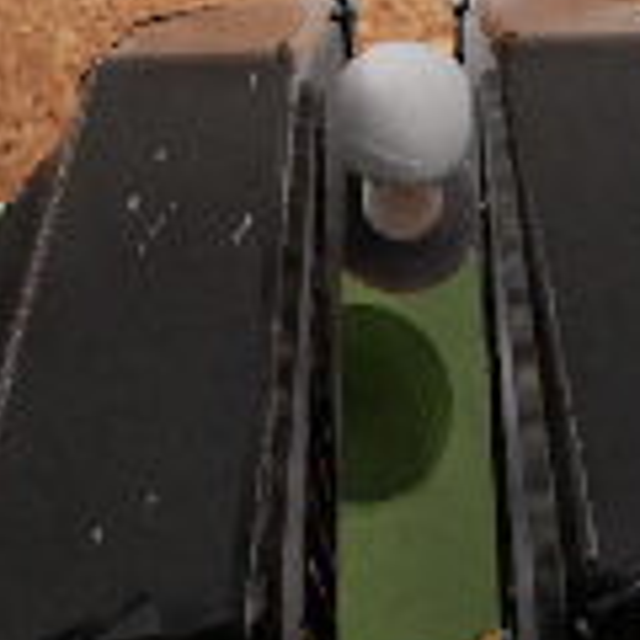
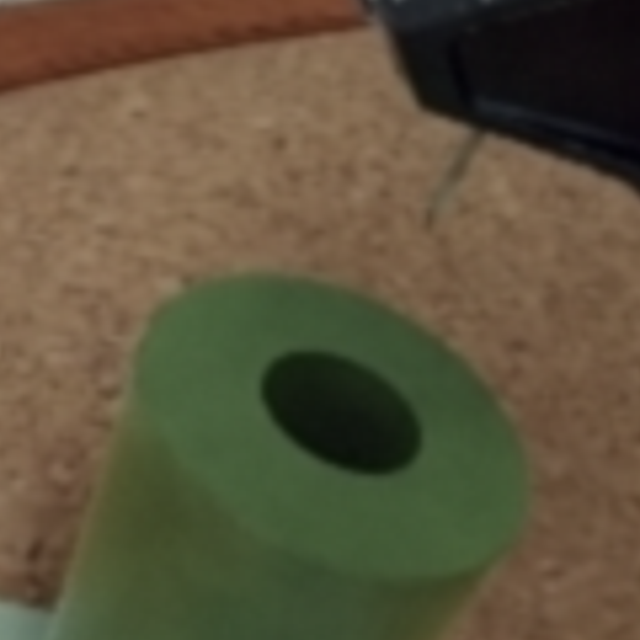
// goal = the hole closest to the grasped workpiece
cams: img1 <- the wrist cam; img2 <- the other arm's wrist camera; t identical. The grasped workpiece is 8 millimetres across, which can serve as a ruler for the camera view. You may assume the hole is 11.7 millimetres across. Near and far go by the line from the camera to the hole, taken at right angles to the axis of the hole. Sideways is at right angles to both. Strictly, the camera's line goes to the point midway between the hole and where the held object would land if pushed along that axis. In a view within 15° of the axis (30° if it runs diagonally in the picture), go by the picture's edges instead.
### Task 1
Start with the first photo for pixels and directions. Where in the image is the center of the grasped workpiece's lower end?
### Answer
[398, 301]
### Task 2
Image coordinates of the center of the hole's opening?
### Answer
[358, 400]
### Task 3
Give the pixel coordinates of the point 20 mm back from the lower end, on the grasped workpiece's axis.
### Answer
[403, 141]
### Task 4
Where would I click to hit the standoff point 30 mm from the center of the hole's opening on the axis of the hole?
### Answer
[412, 184]
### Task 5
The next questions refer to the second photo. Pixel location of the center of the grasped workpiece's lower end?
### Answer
[424, 229]
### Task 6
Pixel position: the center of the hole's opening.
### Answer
[342, 410]
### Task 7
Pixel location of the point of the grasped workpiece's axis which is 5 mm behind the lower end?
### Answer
[455, 172]
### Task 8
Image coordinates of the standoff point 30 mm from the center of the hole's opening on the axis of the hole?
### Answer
[505, 51]
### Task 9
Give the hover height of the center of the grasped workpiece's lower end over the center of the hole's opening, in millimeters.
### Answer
15.9 mm
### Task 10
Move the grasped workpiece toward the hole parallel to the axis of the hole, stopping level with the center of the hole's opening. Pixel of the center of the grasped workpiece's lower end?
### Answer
[343, 403]
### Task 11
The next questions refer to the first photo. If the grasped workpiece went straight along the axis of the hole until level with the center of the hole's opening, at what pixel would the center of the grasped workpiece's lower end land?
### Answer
[371, 403]
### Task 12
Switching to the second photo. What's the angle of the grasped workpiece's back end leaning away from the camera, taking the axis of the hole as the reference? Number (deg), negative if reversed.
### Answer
-4
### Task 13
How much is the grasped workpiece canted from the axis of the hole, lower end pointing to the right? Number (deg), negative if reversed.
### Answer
-3
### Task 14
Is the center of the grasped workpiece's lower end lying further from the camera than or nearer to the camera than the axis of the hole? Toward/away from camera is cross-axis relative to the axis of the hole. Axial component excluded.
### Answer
further
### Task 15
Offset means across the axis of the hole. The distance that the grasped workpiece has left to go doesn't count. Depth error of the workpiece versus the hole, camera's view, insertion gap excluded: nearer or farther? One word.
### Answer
farther
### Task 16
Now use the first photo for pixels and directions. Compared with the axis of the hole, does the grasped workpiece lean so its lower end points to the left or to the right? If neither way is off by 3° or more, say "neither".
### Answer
right
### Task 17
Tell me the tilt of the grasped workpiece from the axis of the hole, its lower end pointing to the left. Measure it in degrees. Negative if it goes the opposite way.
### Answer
-5
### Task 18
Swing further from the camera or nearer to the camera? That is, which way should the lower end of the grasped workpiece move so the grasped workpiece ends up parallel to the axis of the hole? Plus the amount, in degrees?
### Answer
nearer, 3°
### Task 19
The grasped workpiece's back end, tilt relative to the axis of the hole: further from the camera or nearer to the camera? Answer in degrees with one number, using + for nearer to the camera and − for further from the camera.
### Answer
3
